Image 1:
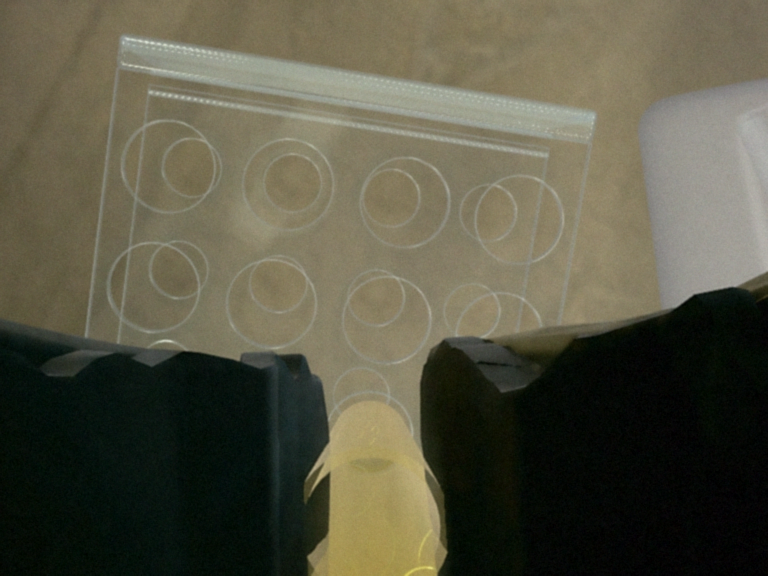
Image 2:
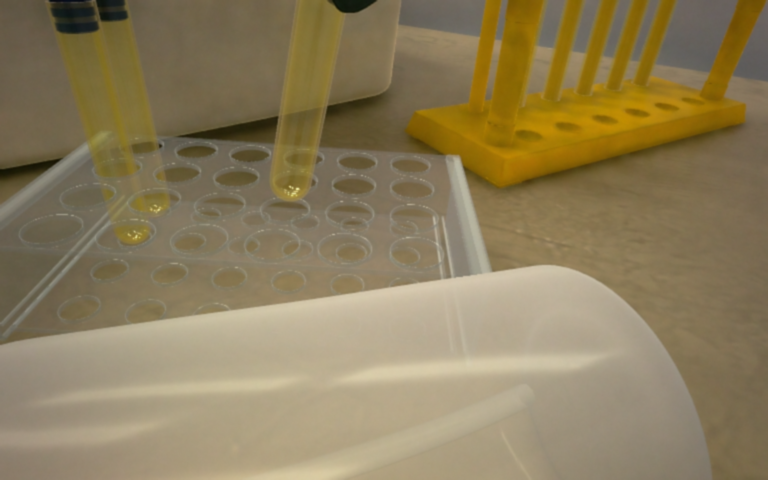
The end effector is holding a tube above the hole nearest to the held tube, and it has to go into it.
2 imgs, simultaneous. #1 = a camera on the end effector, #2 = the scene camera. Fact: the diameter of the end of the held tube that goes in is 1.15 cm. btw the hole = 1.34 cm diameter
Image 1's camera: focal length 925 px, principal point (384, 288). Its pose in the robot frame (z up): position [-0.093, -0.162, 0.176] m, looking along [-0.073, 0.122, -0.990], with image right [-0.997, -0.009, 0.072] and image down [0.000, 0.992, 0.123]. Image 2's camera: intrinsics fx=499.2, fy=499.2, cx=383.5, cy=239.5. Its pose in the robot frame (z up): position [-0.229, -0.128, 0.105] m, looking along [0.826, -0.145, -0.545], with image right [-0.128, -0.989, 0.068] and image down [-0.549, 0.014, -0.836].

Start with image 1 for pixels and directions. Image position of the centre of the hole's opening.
(369, 434)

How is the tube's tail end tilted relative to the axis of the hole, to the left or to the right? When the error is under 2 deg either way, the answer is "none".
none

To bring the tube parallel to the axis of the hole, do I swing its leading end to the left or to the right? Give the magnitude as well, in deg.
left, 1.0 deg

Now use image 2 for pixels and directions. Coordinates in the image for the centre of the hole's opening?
(285, 208)

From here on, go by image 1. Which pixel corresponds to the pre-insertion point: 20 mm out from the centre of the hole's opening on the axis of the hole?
(377, 475)

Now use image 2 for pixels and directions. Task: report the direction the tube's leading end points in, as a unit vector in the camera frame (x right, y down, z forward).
[-0.25, 0.85, 0.46]

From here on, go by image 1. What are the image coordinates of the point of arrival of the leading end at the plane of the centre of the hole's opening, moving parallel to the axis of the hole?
(369, 430)

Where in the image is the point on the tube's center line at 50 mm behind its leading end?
(370, 480)

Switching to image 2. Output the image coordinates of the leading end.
(287, 199)

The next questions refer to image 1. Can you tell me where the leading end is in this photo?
(370, 435)

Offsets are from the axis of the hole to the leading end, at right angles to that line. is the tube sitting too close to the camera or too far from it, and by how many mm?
too close to the camera, 0.7 mm

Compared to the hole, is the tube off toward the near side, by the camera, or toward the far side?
Toward the near side, 0.7 mm.

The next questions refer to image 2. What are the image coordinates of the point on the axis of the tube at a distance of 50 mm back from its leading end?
(320, 12)

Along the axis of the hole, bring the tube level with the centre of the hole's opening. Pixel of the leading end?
(287, 208)

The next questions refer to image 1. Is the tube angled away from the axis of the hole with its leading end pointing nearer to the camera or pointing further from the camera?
further

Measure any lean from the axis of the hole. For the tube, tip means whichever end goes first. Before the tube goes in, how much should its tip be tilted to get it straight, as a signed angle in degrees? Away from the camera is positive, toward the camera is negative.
-11.4°

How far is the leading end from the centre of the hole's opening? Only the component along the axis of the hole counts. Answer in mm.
3.0 mm
